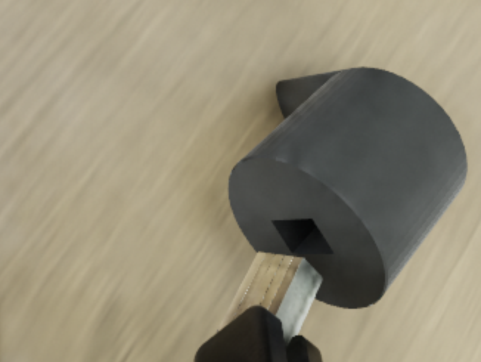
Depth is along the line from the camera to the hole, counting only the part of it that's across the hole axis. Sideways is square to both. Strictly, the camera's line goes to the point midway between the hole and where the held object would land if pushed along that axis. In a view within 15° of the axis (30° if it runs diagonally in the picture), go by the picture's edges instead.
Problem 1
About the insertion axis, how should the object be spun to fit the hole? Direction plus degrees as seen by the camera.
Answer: CCW 11°

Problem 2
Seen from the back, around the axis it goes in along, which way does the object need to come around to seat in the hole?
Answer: Counterclockwise

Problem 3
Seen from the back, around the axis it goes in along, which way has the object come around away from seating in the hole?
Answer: Clockwise

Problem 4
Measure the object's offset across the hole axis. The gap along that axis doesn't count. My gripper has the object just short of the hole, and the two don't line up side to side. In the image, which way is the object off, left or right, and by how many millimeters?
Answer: Right, 2.5 mm

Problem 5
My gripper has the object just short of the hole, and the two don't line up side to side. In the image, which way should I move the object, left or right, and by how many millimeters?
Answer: Left, 2.5 mm

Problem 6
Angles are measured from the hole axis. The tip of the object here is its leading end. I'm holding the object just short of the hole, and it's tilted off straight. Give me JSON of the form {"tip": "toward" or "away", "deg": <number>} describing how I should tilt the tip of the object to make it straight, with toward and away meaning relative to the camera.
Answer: {"tip": "away", "deg": 5}

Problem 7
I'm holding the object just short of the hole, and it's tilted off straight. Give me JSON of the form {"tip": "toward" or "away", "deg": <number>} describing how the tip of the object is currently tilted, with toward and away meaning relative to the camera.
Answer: {"tip": "toward", "deg": 5}

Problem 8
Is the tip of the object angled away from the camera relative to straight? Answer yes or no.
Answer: no

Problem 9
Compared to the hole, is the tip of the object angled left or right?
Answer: Left.

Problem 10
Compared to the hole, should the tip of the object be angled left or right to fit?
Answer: Right.

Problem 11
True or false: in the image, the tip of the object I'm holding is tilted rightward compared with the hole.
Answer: False
